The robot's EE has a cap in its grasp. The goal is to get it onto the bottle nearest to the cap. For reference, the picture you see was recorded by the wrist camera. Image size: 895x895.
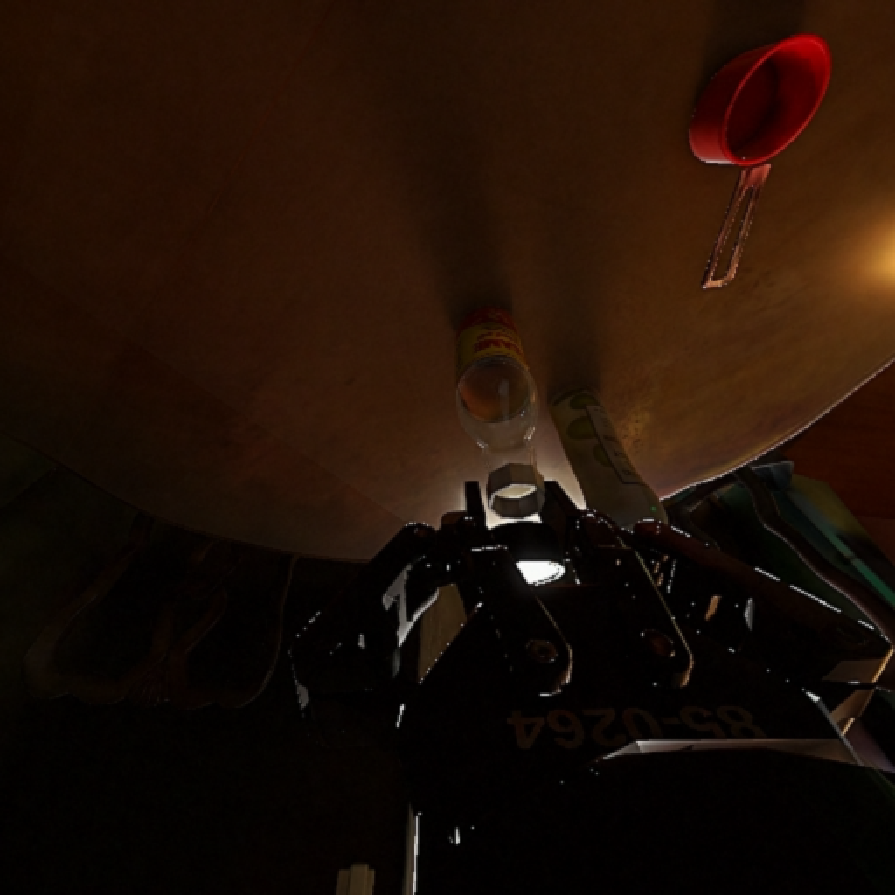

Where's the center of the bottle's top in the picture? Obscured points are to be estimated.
[518, 503]

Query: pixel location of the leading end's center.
[516, 537]

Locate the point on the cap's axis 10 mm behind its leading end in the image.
[520, 558]

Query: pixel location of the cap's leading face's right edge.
[556, 532]

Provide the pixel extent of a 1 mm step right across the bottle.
2.1

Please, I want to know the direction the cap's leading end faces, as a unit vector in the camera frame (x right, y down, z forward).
[-0.03, -0.78, 0.63]

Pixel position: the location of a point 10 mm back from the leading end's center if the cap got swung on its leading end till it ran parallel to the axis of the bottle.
[519, 557]

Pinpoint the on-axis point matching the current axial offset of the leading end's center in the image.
[524, 535]

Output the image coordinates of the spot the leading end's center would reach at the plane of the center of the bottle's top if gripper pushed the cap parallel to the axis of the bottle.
[511, 504]

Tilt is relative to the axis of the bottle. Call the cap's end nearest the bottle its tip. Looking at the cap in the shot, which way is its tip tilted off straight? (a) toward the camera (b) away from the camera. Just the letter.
a

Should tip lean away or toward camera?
away

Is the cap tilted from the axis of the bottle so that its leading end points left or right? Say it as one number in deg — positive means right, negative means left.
0

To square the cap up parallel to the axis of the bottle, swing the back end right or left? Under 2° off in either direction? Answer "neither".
neither

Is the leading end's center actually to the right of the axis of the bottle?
No
